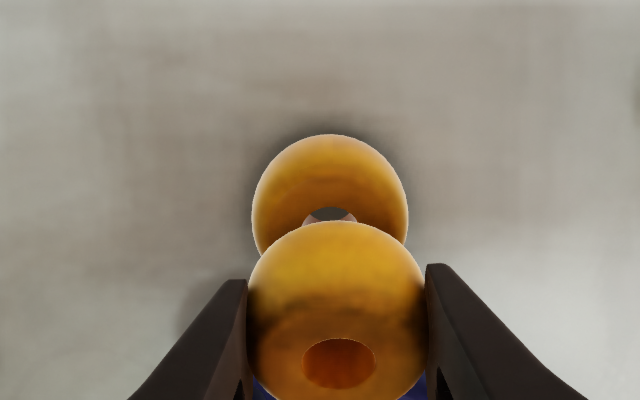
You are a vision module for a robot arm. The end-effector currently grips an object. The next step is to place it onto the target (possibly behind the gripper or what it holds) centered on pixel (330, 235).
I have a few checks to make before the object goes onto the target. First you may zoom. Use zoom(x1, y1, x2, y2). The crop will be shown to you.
zoom(190, 110, 480, 400)
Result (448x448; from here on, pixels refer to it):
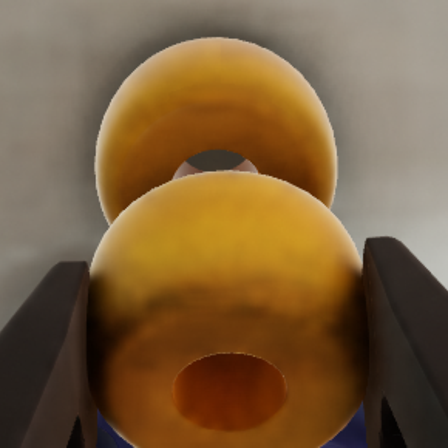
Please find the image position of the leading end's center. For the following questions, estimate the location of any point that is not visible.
x=225, y=259
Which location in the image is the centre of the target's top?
x=217, y=193
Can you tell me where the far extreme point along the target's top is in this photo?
x=221, y=292
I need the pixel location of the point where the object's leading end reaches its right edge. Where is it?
x=348, y=255
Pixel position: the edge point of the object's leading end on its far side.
x=228, y=346
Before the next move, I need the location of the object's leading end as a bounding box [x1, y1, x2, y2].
[102, 161, 347, 346]
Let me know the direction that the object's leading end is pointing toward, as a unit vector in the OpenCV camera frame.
[-0.01, -0.59, 0.81]
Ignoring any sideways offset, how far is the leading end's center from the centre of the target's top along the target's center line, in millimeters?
10.5 mm
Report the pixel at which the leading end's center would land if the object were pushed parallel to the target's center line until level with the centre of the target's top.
x=223, y=216
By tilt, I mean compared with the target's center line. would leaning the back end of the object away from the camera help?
no
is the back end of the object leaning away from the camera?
yes
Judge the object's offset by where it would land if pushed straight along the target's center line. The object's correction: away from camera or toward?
Toward the camera.
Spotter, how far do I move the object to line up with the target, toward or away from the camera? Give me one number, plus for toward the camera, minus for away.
+2.8 mm
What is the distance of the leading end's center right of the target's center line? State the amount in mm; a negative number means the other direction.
0.6
